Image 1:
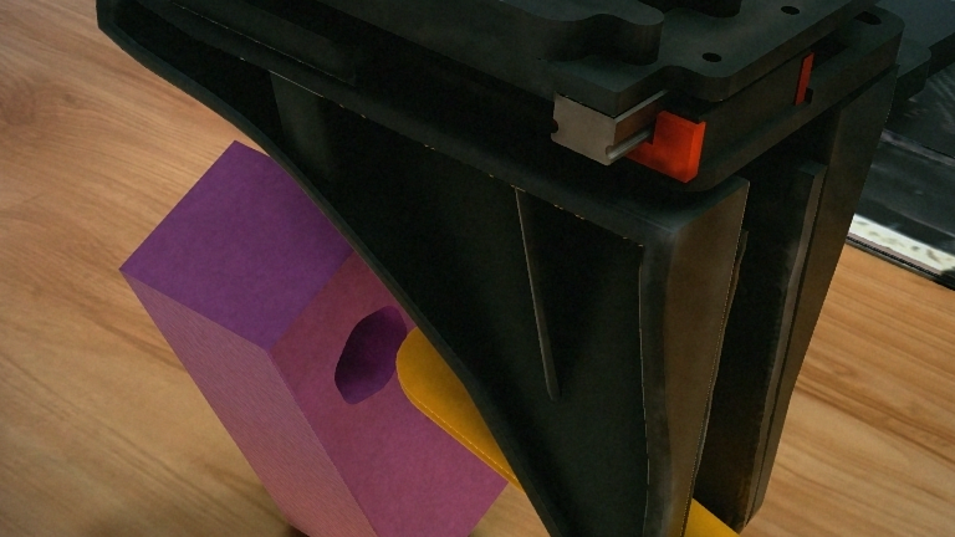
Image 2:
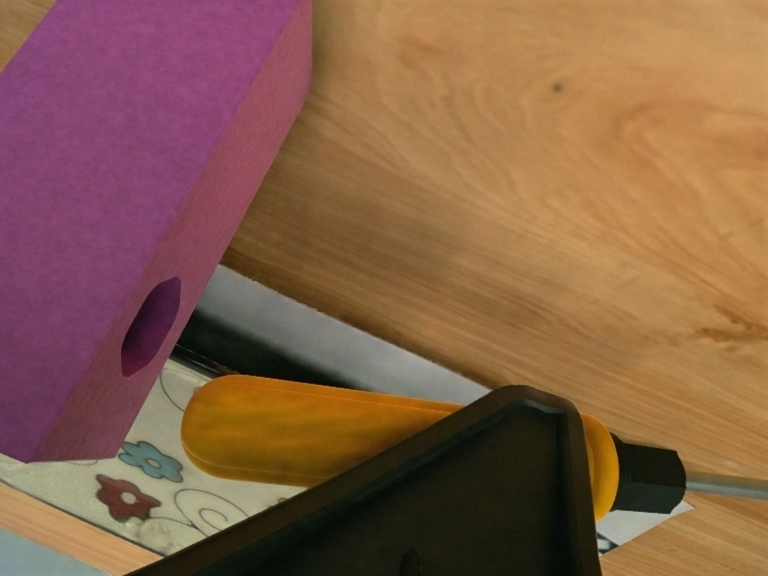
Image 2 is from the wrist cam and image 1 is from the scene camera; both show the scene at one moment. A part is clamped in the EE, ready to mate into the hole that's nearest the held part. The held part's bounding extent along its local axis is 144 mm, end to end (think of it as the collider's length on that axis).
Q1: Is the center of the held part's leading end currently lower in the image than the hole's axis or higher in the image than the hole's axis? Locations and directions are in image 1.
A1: higher
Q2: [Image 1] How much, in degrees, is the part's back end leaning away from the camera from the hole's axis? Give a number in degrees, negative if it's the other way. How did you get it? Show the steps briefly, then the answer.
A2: If it were straight, the part would be seen about 58° from end-on
It's seen about 71° from end-on
Its back end leans 71 - 58 = 13° farther from the camera, so its leading end points closer to the camera
=> +13
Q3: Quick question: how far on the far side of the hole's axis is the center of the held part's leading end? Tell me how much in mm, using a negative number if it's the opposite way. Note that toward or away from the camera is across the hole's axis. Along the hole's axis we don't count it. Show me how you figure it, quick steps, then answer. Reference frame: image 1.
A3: Image 1: leading end at [410, 338], hole at [371, 355]
Image 2: leading end at [183, 419], hole at [153, 326]
Let g be the gap along the axis, d the offset away from image 1's camera, and s the offset downward in image 1
s ≈ -5.6 mm
In image 1 it looks 4.4 mm out along the axis: 0.84 g + 0.54 d + 0.01 s = 4.4
In image 2 it looks 11.9 mm across the axis (down is positive): -0.96 d - 0.27 s = 11.9
Solving: g = 12.3 mm, d = -10.8 mm
=> -10.8
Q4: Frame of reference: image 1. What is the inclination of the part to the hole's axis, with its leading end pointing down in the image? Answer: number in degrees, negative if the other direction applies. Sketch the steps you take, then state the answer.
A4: Leading end at [410, 338]
10 mm back along its center line: [454, 373]
If it were straight, that would be at [455, 362]
The difference has a component of 10.6 px down in the image
At about 6.04 px/mm, that's 10.6 / 6.04 = 1.8 mm
Its back end leans asin(1.8 / 10) = 10° that way, so its leading end points up in the image
=> -10
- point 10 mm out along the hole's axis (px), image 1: [414, 378]
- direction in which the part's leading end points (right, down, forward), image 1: [-0.75, -0.57, 0.33]
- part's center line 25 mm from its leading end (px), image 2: [334, 437]
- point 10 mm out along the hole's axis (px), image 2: [206, 348]
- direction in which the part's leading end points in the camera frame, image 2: [-0.97, -0.17, -0.17]
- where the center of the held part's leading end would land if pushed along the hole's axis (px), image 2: [113, 390]
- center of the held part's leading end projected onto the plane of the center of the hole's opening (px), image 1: [356, 310]
